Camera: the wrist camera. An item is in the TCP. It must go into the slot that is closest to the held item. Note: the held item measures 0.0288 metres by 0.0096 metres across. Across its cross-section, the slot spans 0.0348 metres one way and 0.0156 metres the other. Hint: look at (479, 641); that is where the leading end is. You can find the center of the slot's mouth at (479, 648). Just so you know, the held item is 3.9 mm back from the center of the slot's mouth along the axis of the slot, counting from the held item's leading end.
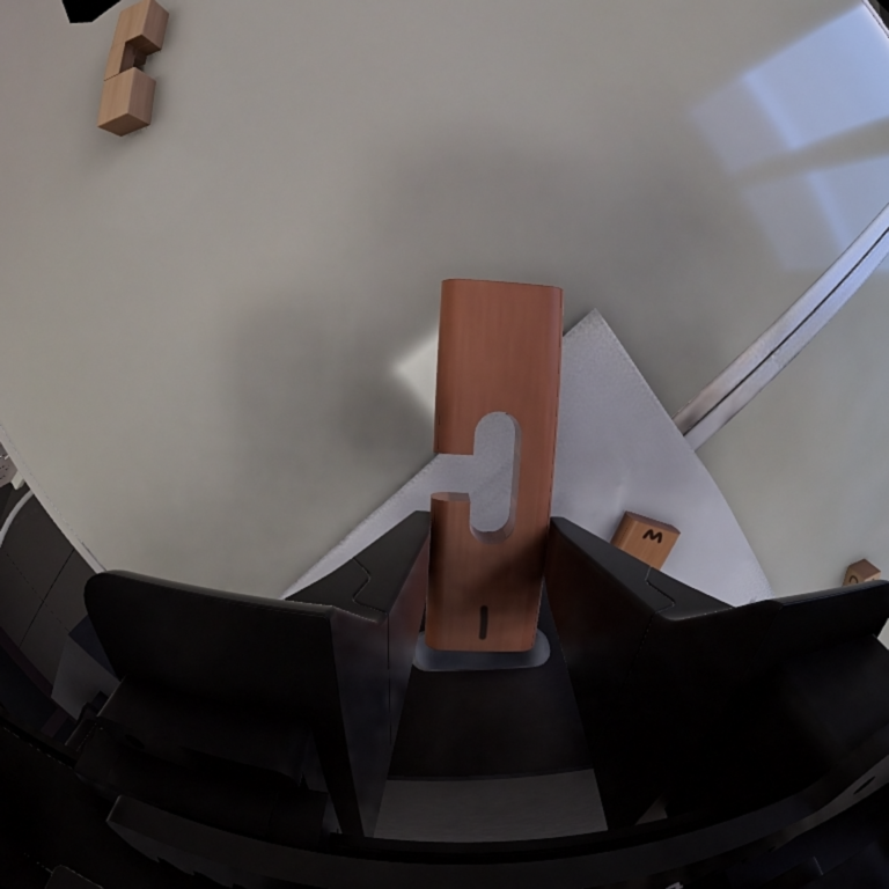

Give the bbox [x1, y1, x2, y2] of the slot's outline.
[415, 628, 544, 669]
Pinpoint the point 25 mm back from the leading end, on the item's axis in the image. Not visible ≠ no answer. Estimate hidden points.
(487, 554)
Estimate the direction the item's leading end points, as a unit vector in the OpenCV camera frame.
[-0.05, 0.99, 0.11]
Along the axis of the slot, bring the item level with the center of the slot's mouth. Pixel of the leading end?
(479, 652)
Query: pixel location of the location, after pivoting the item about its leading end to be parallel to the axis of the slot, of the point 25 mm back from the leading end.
(480, 563)
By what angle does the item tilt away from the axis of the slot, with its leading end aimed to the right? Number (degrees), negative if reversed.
-4
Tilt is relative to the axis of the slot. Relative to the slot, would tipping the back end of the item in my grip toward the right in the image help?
No
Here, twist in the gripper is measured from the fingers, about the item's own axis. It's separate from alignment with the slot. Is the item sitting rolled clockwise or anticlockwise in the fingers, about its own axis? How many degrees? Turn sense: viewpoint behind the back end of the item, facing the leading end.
0°
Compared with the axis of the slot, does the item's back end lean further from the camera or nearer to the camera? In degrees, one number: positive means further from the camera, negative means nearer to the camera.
11
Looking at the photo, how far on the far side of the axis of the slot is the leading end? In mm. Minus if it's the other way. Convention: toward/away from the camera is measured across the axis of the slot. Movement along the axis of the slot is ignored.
-2
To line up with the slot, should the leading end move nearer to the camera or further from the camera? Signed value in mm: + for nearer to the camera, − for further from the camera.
-2
